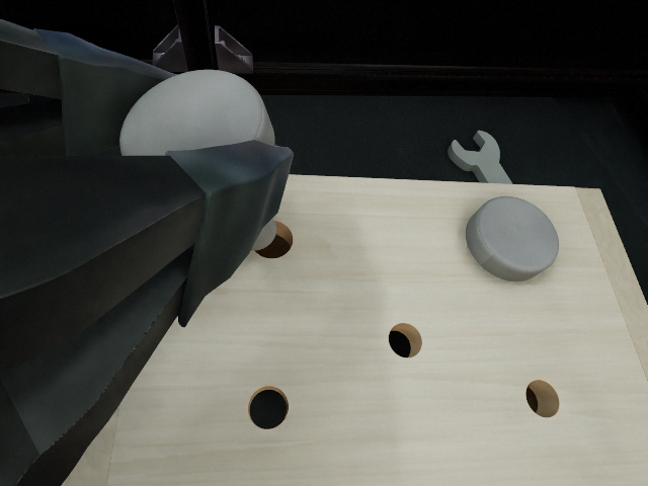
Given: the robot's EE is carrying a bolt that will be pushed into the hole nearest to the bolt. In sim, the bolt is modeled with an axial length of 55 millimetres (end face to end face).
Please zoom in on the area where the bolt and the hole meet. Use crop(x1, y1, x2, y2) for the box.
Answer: crop(190, 190, 330, 330)
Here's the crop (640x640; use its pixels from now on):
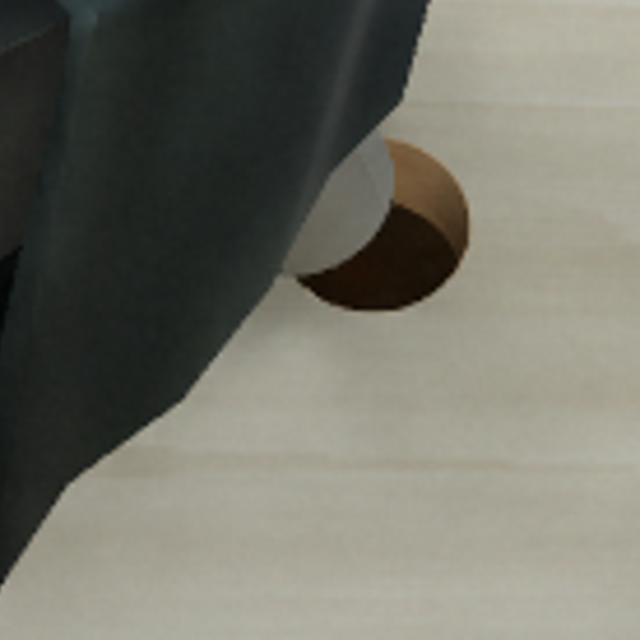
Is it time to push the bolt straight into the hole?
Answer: Not yet. Swing the bolt's back end 14 deg to the right, pivoting on its bottom. Shift the bolt 5.4 mm to the right and 2.5 mm away from the viewer. Then guide it straight in.
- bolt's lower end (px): (302, 192)
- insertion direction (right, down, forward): [-0.13, 0.43, 0.89]
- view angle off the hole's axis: 26 deg
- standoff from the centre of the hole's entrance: 10.6 mm
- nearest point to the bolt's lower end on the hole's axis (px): (374, 162)
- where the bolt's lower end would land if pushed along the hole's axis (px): (305, 250)
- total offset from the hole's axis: 6.0 mm
